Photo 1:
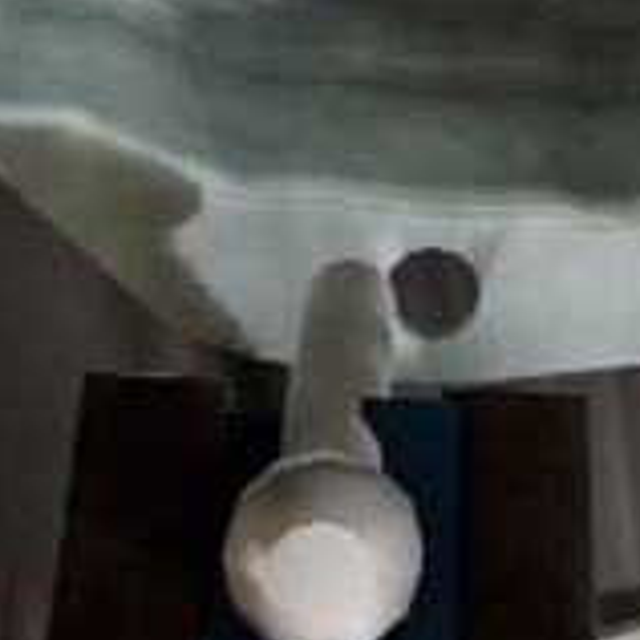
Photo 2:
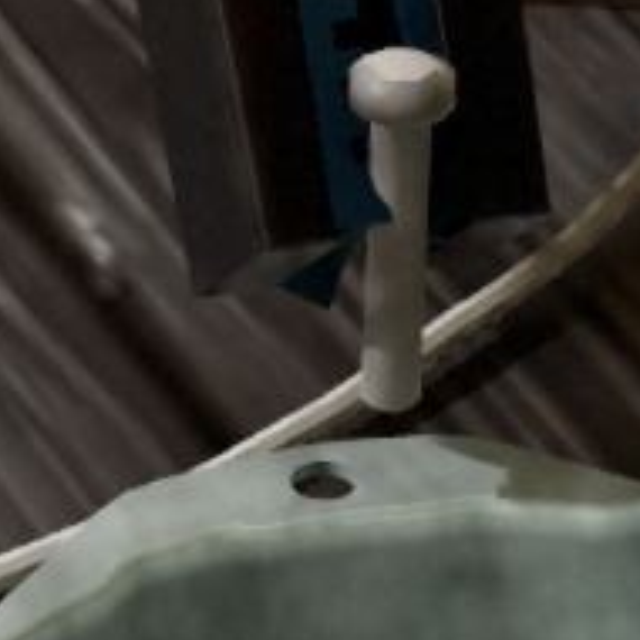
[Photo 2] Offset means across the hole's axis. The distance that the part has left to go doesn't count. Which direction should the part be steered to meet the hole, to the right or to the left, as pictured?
It should be steered to the left.

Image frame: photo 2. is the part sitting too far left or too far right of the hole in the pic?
too far right

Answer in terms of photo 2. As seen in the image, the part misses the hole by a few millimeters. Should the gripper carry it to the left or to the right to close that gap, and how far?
To the left, 4.5 mm

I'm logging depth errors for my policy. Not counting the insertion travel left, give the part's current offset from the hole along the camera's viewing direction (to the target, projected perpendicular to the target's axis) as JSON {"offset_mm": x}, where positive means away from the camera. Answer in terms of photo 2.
{"offset_mm": -1.7}

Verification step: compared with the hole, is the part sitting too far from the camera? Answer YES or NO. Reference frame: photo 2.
NO

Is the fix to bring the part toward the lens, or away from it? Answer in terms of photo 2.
Away from the lens, 1.7 mm.
